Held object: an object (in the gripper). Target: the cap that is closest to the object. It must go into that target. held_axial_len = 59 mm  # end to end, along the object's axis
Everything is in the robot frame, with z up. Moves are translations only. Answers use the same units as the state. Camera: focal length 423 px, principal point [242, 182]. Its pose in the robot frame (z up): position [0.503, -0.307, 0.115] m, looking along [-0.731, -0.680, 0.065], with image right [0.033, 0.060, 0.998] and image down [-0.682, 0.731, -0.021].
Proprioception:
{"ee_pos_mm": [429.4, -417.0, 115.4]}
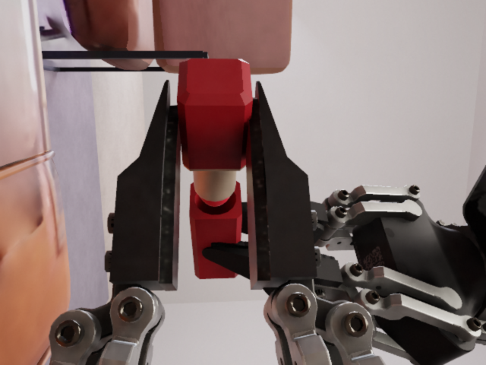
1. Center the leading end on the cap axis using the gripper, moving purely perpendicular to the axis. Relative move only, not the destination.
[0.0, -3.6, 0.3]
